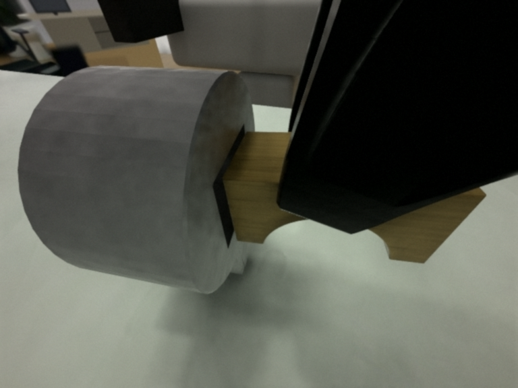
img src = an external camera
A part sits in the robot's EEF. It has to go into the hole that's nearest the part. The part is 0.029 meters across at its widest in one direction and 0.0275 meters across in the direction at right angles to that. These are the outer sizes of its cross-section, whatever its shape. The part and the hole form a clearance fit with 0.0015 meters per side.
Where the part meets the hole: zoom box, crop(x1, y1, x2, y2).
crop(90, 60, 350, 320)
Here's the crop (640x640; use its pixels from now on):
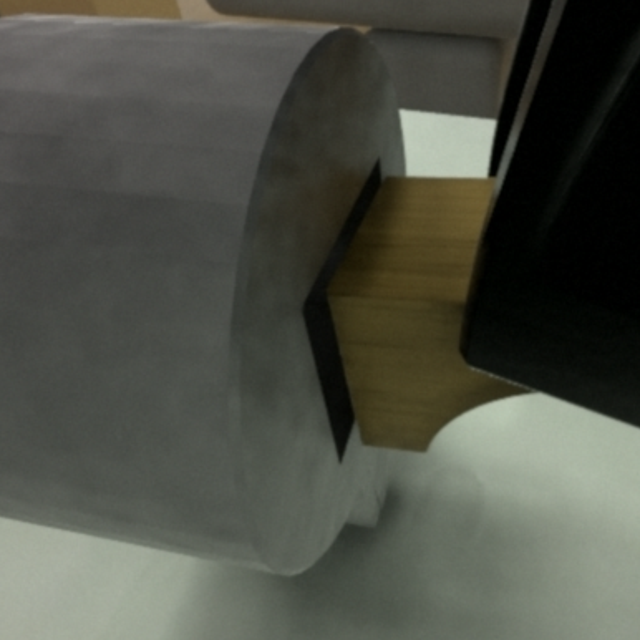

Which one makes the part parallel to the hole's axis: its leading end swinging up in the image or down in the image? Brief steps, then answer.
Leading end at (374, 308)
10 mm back along its center line: (442, 312)
If it were straight, that would be at (442, 316)
The difference has a component of 3.5 px up in the image
At about 7.06 px/mm, that's 3.5 / 7.06 = 0.5 mm
Its rear end leans asin(0.5 / 10) = 3° that way, so its leading end points down in the image
So: up

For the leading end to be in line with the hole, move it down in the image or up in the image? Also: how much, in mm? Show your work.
Leading end at (374, 308), hole at (360, 310)
Gap along the axis ≈ 1.3 mm
Pushed straight in, it lands at (365, 307)
Its miss has a component of 4.0 px up in the image
Scale that way ≈ 7.02 px/mm
Offset = 4.0 / 7.02 = 0.6 mm
So: 0.6 mm down

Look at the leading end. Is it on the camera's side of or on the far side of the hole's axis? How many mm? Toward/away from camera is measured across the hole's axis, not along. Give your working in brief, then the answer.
Leading end at (374, 308), hole at (360, 310)
Gap along the axis ≈ 1.3 mm
Pushed straight in, it lands at (365, 307)
Its miss has a component of 4.9 px away from the camera
Scale that way ≈ 1.76 px/mm
Offset = 4.9 / 1.76 = 2.8 mm
So: 2.8 mm to the far side

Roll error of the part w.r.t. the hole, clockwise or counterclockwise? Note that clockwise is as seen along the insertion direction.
clockwise

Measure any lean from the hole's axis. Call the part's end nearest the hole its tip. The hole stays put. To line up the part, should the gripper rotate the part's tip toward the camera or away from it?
Rotate the tip 2° toward the camera.

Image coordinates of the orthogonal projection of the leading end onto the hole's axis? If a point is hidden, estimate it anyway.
(369, 311)
